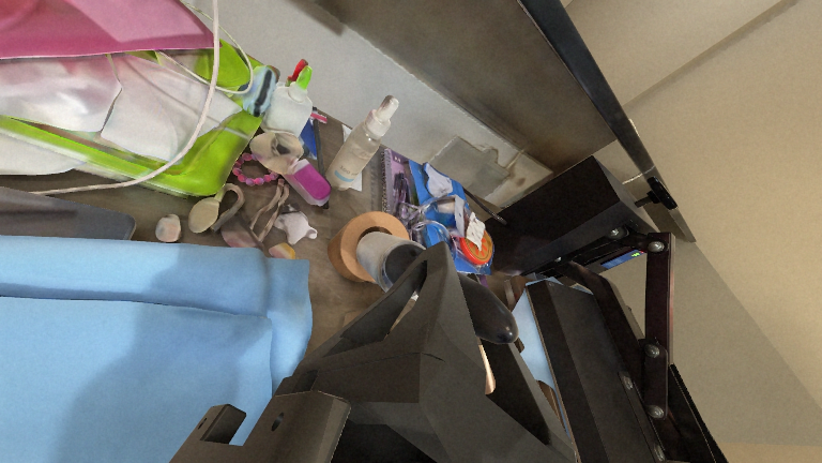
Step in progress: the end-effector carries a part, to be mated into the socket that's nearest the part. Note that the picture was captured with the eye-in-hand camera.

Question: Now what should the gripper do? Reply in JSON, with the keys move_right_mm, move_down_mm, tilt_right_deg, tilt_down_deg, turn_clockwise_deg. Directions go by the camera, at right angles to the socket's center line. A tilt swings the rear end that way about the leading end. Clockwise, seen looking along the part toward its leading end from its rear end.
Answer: {"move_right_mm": 1.3, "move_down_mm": -4.7, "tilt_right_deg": -3, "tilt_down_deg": -4, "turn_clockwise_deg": 0}
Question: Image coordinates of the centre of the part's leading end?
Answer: (375, 251)
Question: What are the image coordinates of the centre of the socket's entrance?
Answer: (376, 246)
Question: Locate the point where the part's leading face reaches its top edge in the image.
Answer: (376, 231)
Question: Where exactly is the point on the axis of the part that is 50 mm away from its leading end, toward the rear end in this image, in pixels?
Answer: (389, 260)
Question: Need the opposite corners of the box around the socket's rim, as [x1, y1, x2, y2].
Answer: [356, 226, 395, 266]
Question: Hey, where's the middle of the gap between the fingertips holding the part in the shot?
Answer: (450, 262)
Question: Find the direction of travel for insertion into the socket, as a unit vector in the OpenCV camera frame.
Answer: [-0.30, -0.02, 0.95]
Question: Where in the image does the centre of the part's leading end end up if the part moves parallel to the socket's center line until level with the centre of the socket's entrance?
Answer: (375, 251)
